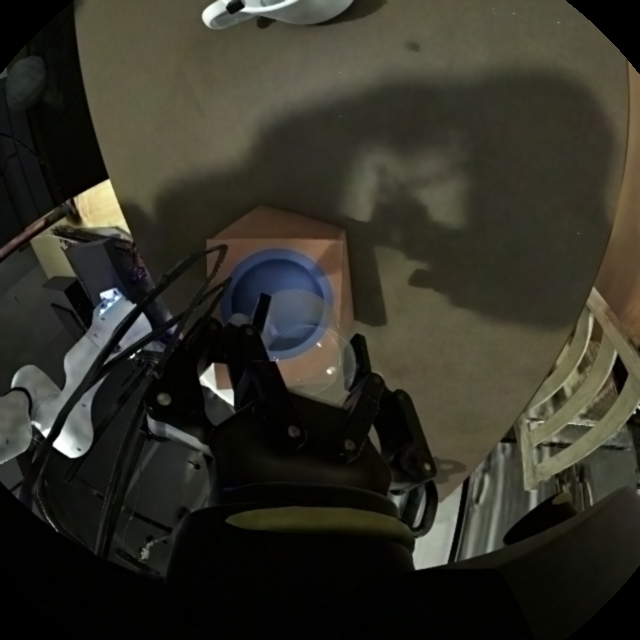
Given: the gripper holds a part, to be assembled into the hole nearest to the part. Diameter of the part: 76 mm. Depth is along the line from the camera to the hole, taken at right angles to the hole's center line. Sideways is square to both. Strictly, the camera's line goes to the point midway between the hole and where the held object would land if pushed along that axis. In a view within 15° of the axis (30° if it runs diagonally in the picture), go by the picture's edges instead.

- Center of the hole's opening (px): (278, 306)
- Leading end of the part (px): (293, 336)
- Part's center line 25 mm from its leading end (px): (297, 343)
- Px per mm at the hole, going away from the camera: 1.2
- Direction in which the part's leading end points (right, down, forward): [-0.20, -0.16, 0.97]

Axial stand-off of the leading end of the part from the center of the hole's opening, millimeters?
Unclear when looking along the axis: probably 3 to 26 mm. A side view would settle it.
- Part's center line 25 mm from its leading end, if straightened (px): (299, 346)
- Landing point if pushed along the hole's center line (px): (292, 333)

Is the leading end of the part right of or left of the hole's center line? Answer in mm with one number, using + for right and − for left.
0.8

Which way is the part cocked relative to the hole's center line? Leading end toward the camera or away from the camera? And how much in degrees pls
6° away

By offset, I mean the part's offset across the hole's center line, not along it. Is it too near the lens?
No

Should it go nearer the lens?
Yes
